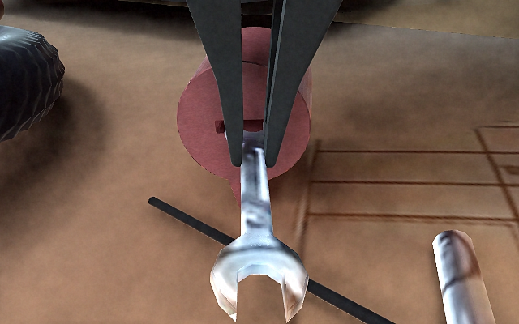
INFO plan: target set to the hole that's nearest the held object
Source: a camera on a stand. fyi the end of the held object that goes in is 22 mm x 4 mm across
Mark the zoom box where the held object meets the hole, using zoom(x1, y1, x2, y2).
zoom(150, 90, 310, 250)
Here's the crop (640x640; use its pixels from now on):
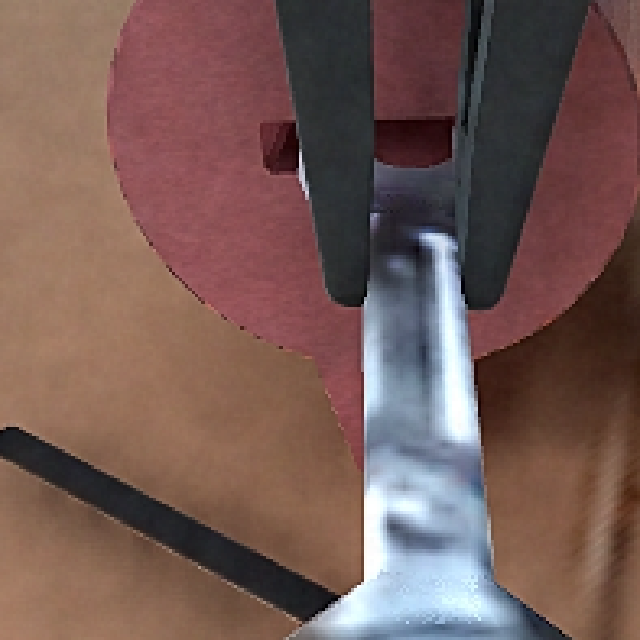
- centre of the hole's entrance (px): (371, 145)
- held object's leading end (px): (404, 126)
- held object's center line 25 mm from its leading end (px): (410, 226)
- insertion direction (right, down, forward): [0.11, -0.50, 0.86]
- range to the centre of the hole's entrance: 21.3 cm
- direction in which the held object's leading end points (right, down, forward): [-0.04, -0.46, 0.89]
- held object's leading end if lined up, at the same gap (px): (368, 154)

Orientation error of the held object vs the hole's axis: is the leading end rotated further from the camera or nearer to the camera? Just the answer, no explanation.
further

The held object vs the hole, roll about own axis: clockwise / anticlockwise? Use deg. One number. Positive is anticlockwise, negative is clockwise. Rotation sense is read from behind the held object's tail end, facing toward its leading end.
-8

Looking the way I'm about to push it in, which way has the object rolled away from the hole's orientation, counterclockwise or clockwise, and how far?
Clockwise, 8°.

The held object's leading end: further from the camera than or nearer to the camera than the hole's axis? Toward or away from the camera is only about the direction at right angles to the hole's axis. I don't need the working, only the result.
nearer

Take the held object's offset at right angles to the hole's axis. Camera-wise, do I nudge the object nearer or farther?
farther

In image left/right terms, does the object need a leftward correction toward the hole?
Yes

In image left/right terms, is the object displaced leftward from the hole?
No
